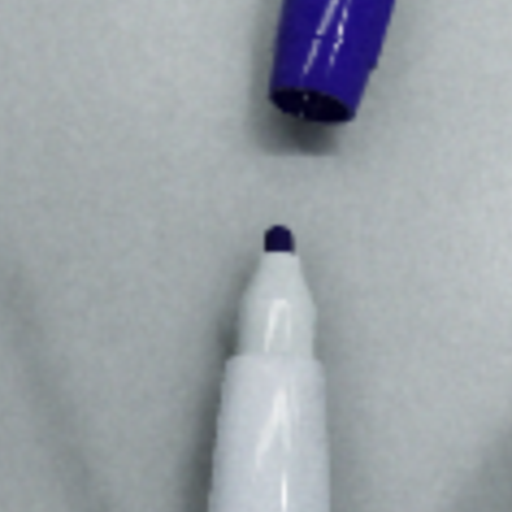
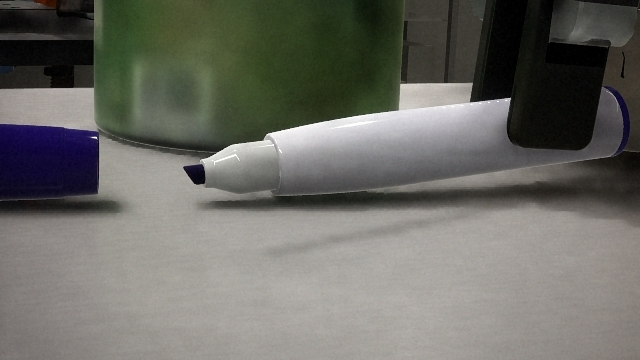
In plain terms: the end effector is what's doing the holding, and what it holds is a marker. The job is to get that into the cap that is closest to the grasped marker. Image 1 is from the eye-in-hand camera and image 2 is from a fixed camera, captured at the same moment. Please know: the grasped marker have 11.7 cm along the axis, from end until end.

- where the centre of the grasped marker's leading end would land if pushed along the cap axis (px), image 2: (98, 171)
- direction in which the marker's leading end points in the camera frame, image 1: [0.04, -0.99, 0.13]
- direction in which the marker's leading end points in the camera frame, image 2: [-0.93, 0.13, -0.33]
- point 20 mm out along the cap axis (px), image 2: (185, 163)
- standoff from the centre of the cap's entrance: 19.5 mm
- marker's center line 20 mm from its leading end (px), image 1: (273, 350)
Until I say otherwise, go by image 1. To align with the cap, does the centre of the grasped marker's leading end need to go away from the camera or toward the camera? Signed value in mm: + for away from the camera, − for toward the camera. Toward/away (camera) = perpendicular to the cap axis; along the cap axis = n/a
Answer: -2.1
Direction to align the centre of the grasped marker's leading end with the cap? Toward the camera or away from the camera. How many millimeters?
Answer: toward, 2.1 mm
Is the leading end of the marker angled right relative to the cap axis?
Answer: no
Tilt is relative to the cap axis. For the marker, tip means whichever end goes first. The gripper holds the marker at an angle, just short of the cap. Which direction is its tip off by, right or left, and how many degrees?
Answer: Left, 12 degrees
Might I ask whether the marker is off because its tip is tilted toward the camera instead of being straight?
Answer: No
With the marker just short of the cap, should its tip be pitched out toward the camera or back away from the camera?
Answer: Out toward the camera
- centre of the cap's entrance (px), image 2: (98, 163)
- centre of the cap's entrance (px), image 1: (310, 106)
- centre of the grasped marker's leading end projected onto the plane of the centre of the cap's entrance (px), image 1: (308, 110)
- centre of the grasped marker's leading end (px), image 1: (278, 227)
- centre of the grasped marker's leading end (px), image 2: (183, 172)
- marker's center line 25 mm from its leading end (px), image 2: (284, 159)
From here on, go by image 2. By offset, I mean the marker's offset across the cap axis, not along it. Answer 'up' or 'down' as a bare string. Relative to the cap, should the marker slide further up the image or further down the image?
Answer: up
